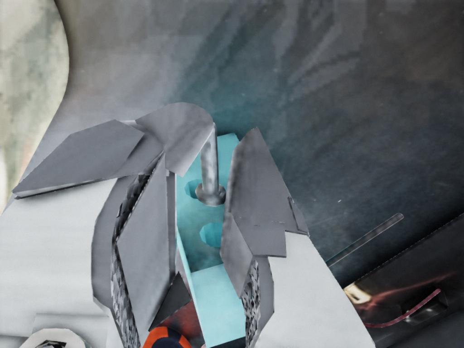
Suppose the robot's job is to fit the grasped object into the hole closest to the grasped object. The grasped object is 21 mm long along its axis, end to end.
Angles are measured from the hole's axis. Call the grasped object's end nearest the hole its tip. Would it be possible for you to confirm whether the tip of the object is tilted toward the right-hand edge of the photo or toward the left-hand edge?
It is tilted toward the left-hand edge.

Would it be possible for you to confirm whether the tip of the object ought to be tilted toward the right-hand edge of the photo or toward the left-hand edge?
It ought to be tilted toward the right-hand edge.
